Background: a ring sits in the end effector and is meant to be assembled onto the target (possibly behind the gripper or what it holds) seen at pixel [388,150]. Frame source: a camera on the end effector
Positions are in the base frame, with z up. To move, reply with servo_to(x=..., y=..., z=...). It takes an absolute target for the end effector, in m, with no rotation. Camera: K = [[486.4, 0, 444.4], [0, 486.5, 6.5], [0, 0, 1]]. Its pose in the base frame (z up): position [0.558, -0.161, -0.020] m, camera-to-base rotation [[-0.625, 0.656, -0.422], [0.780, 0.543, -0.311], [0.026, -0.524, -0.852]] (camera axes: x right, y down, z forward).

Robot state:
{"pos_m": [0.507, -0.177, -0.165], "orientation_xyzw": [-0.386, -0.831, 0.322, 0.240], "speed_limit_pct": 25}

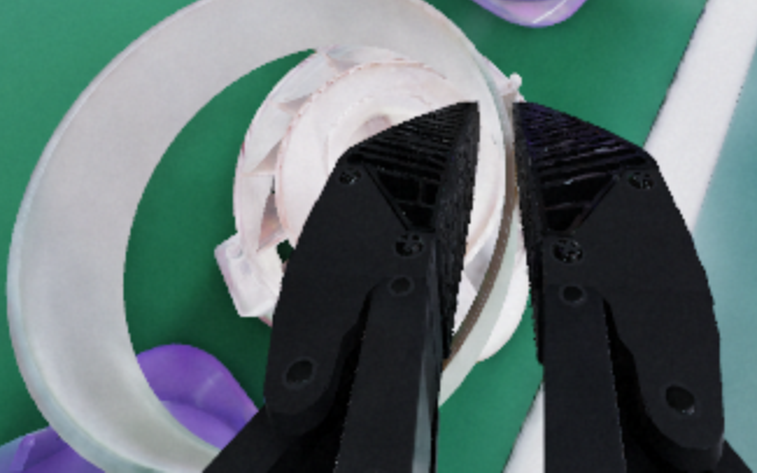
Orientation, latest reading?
[-0.386, -0.831, 0.322, 0.240]
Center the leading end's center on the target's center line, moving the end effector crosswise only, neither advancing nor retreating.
servo_to(x=0.477, y=-0.176, z=-0.165)
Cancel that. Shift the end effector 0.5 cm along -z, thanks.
servo_to(x=0.507, y=-0.177, z=-0.170)
